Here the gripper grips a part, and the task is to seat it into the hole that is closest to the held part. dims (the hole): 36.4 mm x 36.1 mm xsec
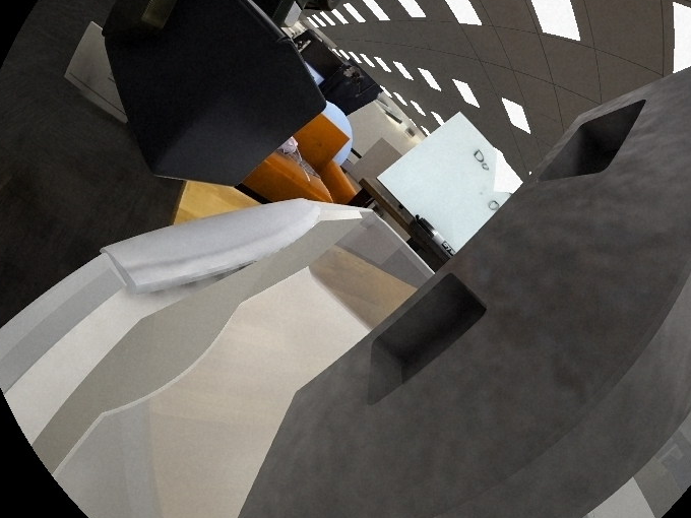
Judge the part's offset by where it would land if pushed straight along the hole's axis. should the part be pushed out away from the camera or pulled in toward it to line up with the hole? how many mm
pushed out away from the camera, 16.1 mm

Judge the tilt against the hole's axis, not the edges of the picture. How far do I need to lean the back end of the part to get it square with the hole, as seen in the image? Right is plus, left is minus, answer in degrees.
-6°

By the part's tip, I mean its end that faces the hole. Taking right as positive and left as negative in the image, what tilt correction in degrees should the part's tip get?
6°

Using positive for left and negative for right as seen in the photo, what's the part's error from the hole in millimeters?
-5.2 mm

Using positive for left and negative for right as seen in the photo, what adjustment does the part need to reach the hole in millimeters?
+5.2 mm
